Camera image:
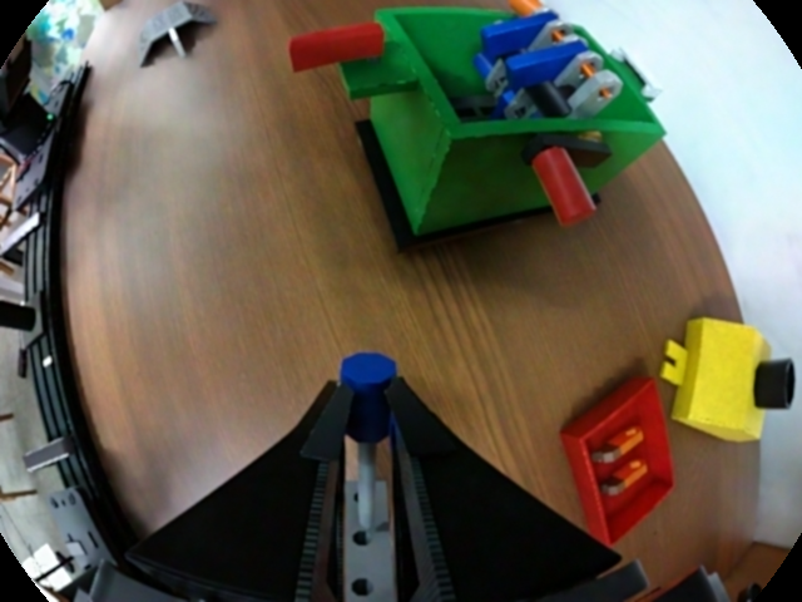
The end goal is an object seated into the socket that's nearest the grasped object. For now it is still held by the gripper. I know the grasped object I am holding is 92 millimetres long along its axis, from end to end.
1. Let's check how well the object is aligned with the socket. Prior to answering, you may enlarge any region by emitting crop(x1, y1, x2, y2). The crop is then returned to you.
crop(300, 460, 430, 590)
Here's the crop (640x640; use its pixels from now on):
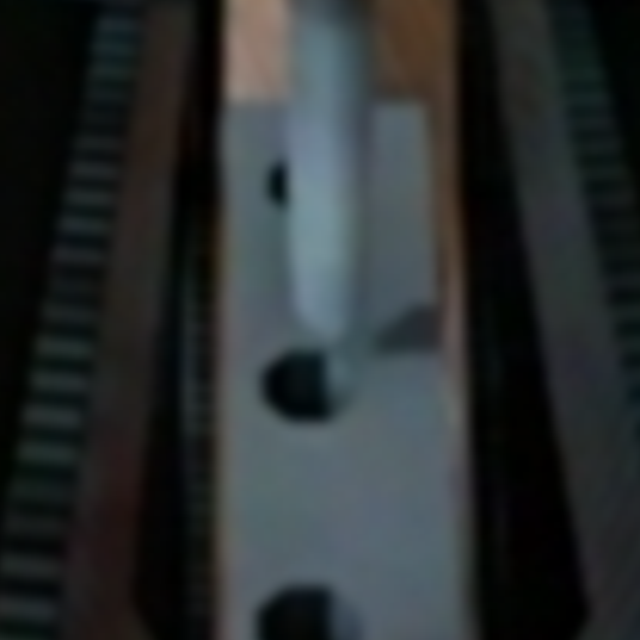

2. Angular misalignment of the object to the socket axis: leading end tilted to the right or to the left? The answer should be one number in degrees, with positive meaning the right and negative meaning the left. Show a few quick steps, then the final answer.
Leading end at [330, 333]
30 mm back along its center line: [330, 163]
If it were straight, that would be at [330, 135]
The difference has a component of 0.1 px to the left
At about 12.2 px/mm, that's 0.1 / 12.2 = 0.0 mm
Its tail end leans asin(0.0 / 30) = 0° that way
Answer: 0

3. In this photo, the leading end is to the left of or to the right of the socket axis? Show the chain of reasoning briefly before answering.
Leading end at [330, 333], socket at [307, 386]
Gap along the axis ≈ 4.7 mm
Pushed straight in, it lands at [331, 358]
Its miss has a component of 23.7 px to the right
Scale that way ≈ 10.49 px/mm
Offset = 23.7 / 10.49 = 2.3 mm
Answer: Right

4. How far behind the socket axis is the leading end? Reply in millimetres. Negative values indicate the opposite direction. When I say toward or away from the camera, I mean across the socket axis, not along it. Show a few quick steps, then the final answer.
Leading end at [330, 333], socket at [307, 386]
Gap along the axis ≈ 4.7 mm
Pushed straight in, it lands at [331, 358]
Its miss has a component of 28.0 px away from the viewer
Scale that way ≈ 8.09 px/mm
Offset = 28.0 / 8.09 = 3.5 mm
Answer: 3.5

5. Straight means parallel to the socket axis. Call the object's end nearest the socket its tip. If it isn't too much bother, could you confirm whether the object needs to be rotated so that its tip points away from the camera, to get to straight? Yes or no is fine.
No

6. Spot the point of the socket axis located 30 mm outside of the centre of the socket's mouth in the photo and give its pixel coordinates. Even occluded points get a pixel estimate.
[303, 199]

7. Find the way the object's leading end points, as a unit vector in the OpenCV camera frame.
[-0.07, 0.94, 0.35]

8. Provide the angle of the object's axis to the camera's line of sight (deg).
29°
